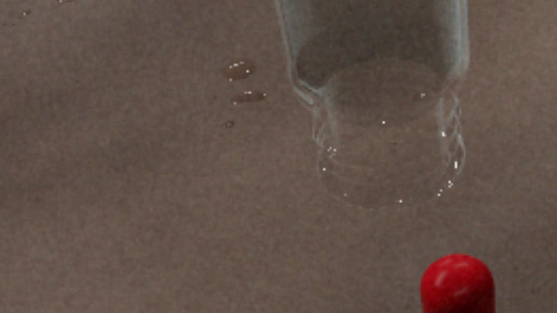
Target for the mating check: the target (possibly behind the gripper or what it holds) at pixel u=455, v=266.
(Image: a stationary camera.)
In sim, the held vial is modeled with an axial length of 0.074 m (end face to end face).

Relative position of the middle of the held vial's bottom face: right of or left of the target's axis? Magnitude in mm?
left, 8 mm
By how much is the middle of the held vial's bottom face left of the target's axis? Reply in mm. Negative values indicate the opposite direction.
+8
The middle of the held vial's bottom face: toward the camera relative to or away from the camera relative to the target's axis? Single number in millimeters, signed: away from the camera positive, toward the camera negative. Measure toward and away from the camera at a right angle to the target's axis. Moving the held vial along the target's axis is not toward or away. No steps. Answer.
+7
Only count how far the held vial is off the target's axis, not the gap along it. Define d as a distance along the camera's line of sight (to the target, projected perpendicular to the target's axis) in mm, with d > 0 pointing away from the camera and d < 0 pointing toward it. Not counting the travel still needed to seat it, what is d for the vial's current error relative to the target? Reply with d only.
7
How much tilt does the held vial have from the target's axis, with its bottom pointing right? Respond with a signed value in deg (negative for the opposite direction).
0
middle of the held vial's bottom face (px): [392, 165]
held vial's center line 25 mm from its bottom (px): [374, 26]
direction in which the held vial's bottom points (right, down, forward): [0.04, 0.72, 0.70]
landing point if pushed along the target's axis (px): [402, 243]
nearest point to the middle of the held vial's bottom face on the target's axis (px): [448, 188]
